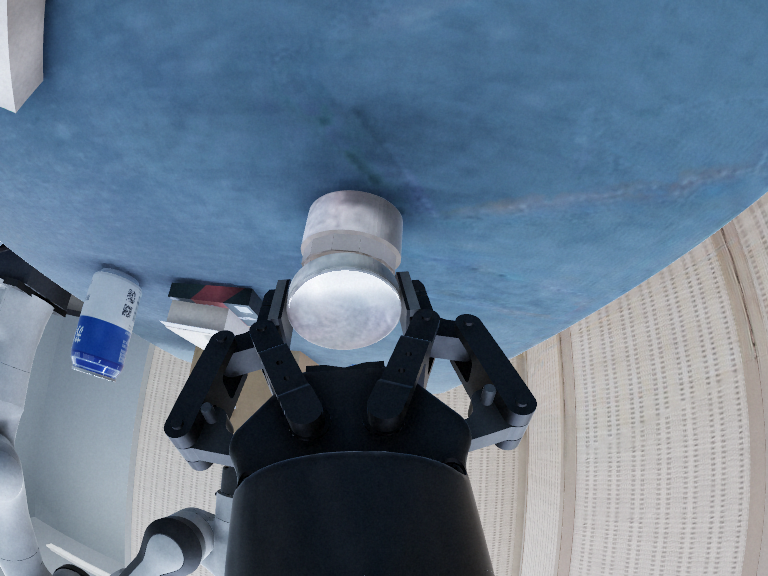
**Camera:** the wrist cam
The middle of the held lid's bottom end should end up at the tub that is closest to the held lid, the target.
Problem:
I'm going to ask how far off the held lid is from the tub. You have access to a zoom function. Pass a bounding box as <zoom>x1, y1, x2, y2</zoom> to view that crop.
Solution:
<zoom>280, 160, 490, 370</zoom>
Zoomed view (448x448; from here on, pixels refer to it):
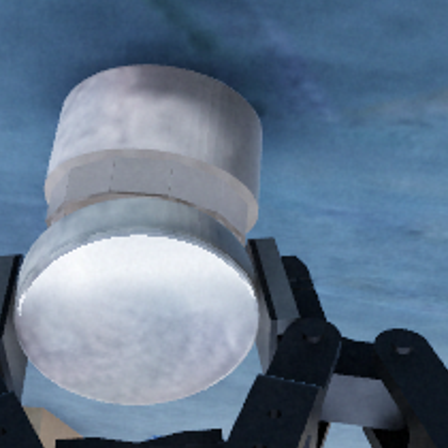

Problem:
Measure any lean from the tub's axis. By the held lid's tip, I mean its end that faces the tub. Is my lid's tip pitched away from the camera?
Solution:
Yes.

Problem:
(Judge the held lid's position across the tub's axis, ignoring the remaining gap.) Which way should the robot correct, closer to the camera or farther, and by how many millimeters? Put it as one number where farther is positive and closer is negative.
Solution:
+2.3 mm

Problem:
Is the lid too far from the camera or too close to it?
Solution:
Too close to the camera, by 2.3 mm.

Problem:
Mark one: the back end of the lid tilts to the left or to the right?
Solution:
right
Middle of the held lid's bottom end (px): (136, 292)
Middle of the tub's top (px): (145, 240)
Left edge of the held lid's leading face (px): (18, 285)
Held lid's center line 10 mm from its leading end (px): (137, 320)
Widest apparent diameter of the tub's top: 201 px
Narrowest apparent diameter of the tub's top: 86 px
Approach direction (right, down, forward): [0.08, -0.92, 0.39]
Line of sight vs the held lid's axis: 42 degrees
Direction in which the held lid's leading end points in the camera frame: [-0.10, -0.66, 0.75]
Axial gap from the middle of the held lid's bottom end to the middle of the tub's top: 15.2 mm
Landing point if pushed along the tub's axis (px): (144, 236)
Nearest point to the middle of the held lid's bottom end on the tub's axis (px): (138, 295)
